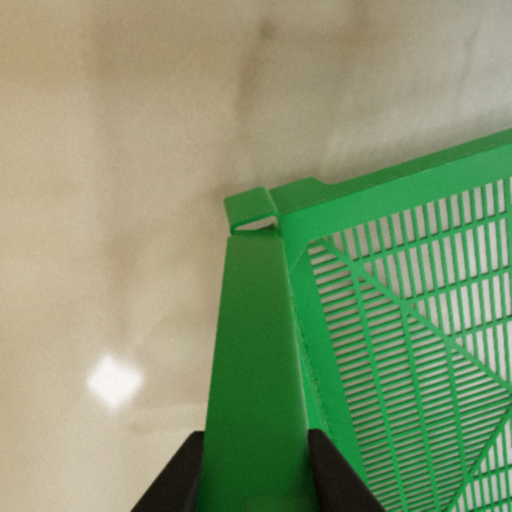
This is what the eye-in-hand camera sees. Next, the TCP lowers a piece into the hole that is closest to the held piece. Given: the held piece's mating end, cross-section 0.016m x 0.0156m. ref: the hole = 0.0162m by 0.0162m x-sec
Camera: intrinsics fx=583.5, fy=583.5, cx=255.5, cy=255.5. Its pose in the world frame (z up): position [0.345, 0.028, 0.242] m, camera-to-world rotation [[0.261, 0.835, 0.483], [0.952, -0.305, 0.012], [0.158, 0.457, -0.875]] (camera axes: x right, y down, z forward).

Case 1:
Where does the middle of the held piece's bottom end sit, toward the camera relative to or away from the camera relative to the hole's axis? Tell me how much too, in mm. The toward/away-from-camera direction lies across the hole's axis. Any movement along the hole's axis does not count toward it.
1.6 mm away
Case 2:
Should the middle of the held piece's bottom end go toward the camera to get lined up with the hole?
Yes
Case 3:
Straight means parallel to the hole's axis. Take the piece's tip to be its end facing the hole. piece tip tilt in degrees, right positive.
7
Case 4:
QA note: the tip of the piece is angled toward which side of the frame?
Right
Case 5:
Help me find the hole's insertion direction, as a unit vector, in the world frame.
[0.00, 0.00, -1.00]
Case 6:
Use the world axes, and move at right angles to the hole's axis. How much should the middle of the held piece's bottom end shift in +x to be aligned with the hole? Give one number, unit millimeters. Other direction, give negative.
-1.7
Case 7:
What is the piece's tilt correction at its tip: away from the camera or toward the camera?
The tip needs 8° toward the camera.
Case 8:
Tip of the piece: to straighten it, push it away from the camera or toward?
Toward
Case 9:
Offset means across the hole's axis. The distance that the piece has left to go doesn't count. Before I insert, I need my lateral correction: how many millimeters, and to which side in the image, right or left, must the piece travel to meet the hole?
2.6 mm, right
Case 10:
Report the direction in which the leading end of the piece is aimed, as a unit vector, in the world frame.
[0.13, 0.12, -0.98]
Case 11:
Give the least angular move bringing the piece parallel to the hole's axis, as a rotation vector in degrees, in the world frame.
[-7, 7, 0]
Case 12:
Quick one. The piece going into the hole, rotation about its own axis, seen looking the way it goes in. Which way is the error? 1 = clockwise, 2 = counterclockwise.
1
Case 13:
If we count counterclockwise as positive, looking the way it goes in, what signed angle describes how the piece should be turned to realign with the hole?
15°
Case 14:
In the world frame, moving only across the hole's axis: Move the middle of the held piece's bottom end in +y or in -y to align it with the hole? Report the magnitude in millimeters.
2.6 mm +y
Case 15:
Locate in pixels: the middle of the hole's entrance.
[260, 240]
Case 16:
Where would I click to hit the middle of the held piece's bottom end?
[256, 250]
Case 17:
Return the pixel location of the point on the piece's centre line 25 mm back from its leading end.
[256, 279]
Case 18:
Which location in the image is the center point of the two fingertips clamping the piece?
[258, 455]
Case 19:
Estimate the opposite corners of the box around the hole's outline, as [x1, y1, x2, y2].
[233, 214, 287, 266]
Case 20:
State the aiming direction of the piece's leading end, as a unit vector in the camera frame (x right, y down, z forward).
[0.00, -0.38, 0.92]
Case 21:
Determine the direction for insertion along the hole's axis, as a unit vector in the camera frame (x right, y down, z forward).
[-0.16, -0.46, 0.88]
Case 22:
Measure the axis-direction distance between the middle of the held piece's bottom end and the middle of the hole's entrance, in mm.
2.5
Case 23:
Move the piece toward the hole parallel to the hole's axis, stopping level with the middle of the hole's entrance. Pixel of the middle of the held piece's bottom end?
[255, 246]
